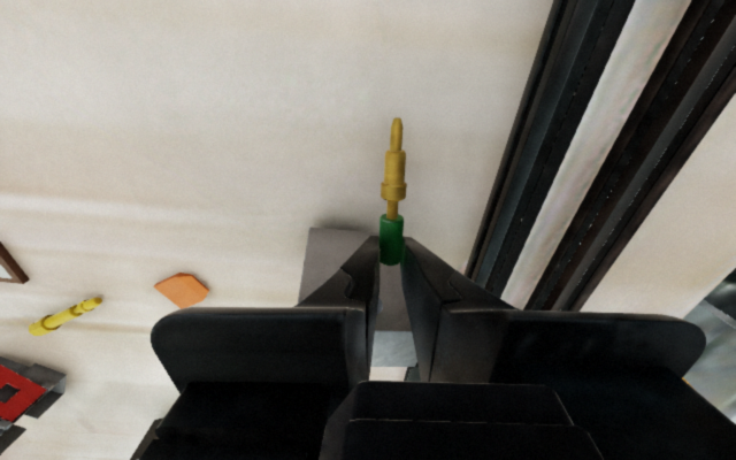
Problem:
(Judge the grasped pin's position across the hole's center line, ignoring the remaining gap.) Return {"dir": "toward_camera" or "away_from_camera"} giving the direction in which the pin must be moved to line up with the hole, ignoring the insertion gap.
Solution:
{"dir": "toward_camera"}

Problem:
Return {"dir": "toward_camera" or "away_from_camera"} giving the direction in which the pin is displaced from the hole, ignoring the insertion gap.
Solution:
{"dir": "away_from_camera"}

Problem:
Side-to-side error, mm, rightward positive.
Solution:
4.3 mm

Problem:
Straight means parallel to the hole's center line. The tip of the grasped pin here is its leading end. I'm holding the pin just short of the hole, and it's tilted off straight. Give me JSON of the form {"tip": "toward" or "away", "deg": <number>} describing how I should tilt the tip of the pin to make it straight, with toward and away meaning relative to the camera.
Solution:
{"tip": "away", "deg": 5}

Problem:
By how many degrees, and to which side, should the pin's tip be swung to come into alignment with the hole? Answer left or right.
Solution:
10 degrees, left

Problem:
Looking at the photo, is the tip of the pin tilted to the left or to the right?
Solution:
To the right.
